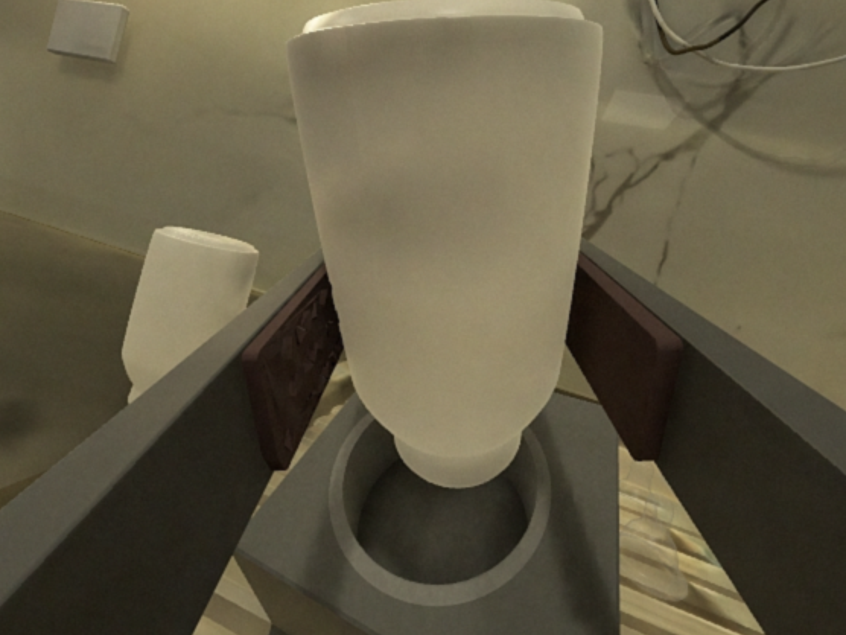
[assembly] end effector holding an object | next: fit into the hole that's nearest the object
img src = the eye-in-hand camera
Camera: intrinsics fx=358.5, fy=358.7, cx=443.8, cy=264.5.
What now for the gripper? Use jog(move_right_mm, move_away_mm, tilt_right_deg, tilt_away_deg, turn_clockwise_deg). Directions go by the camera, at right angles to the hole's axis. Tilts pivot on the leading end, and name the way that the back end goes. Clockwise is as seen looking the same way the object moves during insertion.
jog(-5.4, -7.2, 1, -1, 0)
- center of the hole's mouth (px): [439, 466]
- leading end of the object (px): [457, 428]
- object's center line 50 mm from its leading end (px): [451, 281]
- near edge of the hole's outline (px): [440, 585]
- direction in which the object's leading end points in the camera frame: [0.04, 0.89, 0.45]
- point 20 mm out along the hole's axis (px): [437, 418]
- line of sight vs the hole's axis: 33.4°
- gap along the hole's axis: 7 mm
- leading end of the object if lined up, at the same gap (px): [439, 451]
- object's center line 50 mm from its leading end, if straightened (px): [455, 282]
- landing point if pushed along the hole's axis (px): [457, 442]
